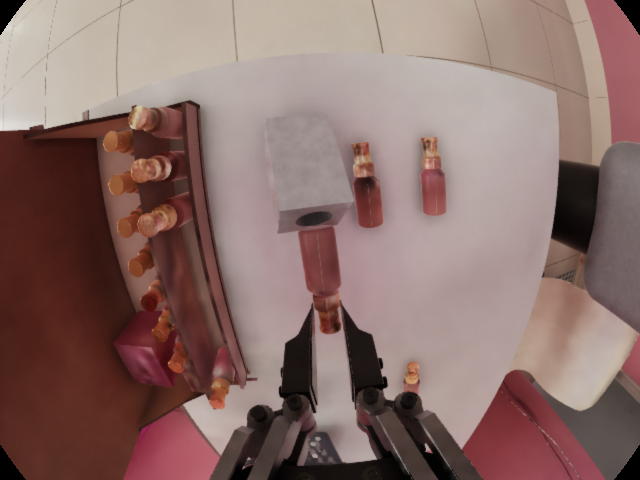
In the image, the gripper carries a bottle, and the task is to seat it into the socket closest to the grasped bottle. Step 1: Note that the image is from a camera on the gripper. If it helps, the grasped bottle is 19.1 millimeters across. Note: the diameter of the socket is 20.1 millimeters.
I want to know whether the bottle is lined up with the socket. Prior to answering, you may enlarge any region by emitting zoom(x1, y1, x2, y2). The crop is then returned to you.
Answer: zoom(200, 140, 420, 360)
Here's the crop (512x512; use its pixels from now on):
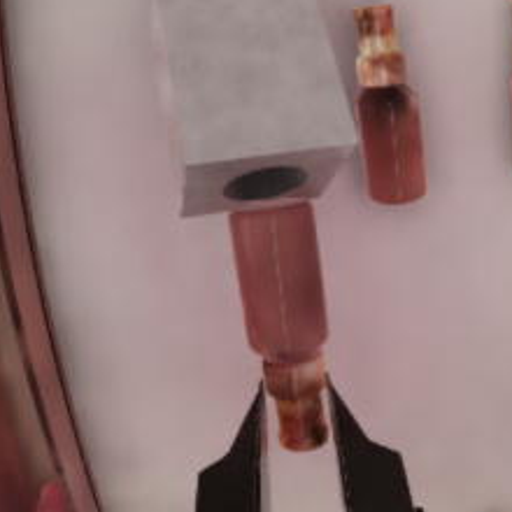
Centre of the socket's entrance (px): (265, 184)
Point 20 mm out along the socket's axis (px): (284, 269)

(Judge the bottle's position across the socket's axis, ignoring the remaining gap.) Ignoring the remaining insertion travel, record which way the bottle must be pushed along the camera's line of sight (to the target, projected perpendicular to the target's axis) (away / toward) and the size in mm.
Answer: Away, 4 mm

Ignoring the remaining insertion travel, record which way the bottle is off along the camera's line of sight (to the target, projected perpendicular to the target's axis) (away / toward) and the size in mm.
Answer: Toward, 4 mm
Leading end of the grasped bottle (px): (269, 203)
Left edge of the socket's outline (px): (221, 194)

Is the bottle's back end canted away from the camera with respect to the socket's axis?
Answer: Yes

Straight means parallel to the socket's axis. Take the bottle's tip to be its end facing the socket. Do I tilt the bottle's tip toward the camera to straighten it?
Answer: No.
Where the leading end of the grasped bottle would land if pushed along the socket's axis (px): (263, 178)
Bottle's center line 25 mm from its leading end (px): (285, 312)
